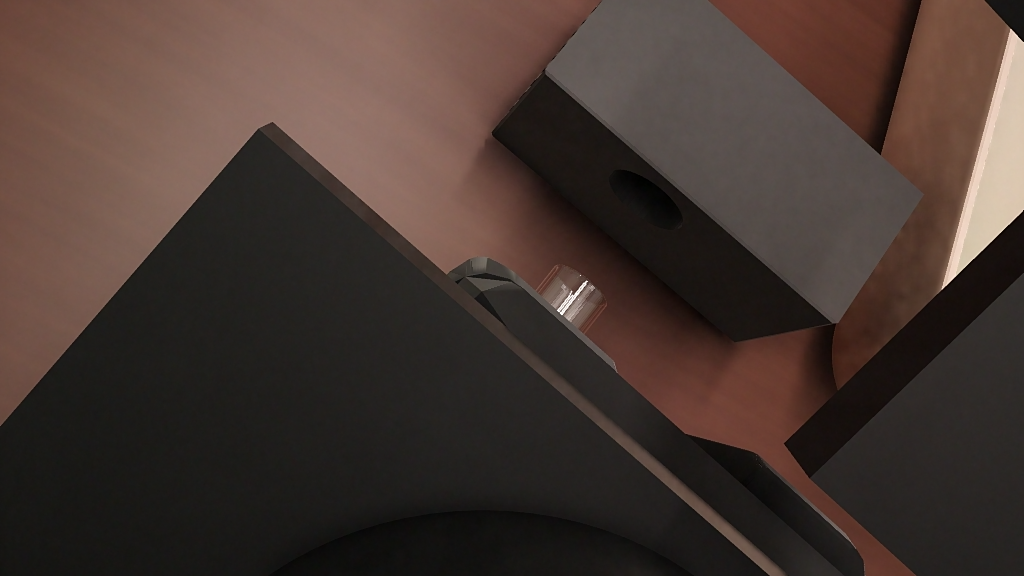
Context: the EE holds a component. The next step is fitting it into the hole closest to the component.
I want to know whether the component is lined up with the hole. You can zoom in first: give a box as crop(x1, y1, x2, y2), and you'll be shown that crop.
crop(530, 120, 770, 360)
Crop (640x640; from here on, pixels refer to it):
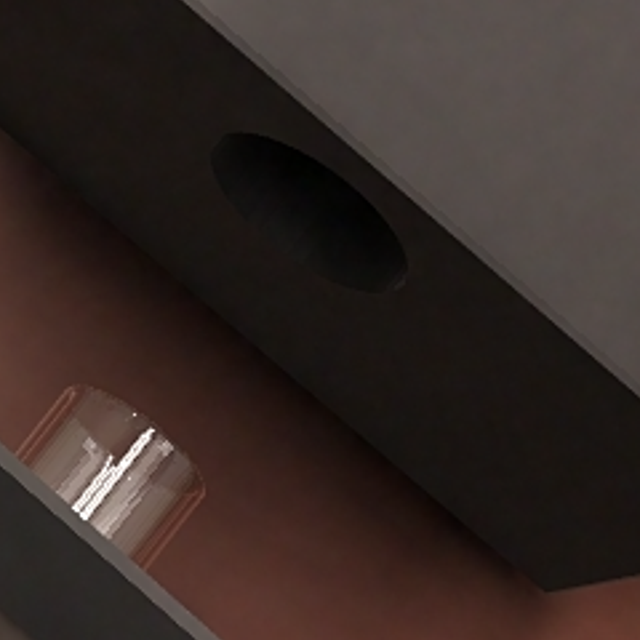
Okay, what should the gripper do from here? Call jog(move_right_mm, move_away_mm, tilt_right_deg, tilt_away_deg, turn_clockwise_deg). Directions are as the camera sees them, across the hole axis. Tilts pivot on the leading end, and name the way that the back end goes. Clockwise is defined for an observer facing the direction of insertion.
jog(-0.1, 0.2, 1, 0, 0)
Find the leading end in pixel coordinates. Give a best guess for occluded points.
(135, 441)
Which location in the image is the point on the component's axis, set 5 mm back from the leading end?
(91, 497)
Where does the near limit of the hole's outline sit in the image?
(337, 174)
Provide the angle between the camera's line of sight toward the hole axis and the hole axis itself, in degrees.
66
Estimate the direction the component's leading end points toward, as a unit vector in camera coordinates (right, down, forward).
[0.61, -0.75, 0.26]
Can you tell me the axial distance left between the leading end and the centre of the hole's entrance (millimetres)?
21
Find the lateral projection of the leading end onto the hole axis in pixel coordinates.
(134, 441)
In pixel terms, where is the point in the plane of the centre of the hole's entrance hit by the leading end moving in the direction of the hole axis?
(309, 213)
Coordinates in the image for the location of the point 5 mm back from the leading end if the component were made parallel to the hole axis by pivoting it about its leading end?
(92, 497)
